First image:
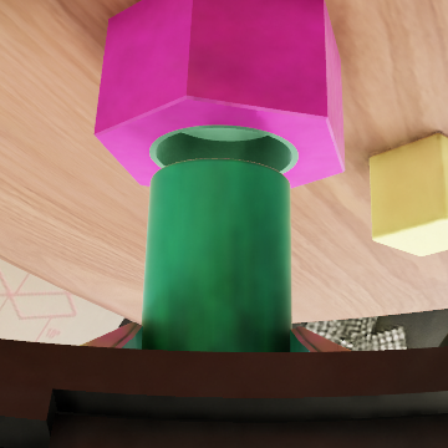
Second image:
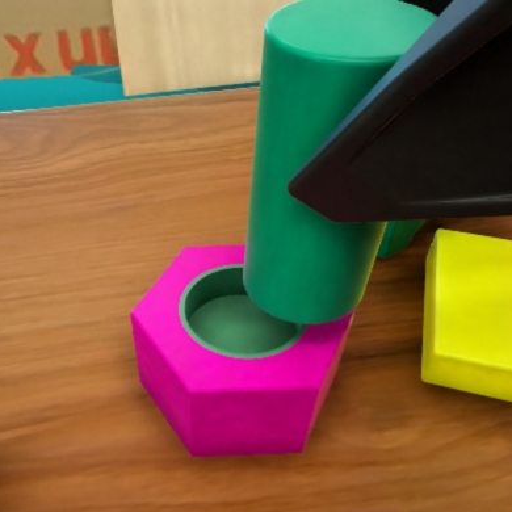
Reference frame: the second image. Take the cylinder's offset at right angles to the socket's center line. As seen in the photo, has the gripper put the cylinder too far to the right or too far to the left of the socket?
It has put it too far to the right.
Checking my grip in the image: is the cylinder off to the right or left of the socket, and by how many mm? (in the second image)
Right, 14.1 mm
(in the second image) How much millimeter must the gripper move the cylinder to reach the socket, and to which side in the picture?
14.1 mm to the left
